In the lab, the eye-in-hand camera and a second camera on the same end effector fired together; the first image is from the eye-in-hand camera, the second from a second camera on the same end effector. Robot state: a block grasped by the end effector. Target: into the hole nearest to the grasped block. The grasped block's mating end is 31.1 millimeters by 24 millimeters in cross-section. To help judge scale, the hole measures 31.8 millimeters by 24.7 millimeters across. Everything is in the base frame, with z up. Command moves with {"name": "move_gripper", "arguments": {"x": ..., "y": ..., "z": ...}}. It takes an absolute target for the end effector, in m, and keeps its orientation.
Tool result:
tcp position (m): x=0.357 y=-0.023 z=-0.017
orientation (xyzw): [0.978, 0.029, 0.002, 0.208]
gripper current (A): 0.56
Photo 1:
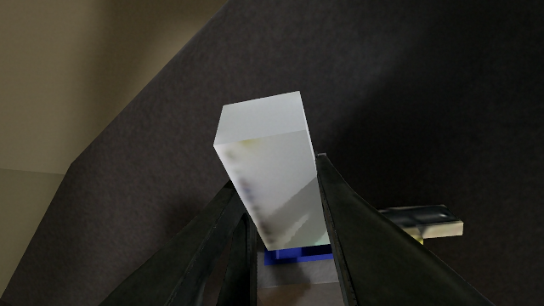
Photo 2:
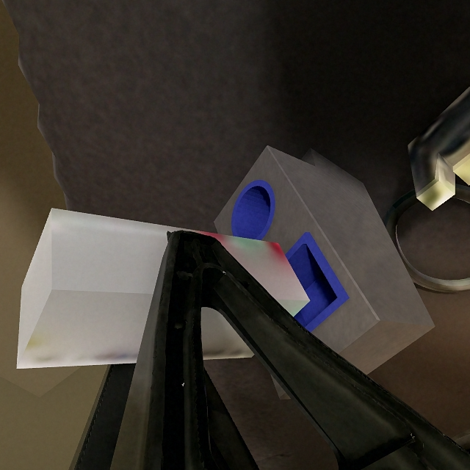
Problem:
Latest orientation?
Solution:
[0.978, 0.029, 0.002, 0.208]
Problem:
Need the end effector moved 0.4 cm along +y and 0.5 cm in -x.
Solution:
{"name": "move_gripper", "arguments": {"x": 0.352, "y": -0.019, "z": -0.017}}
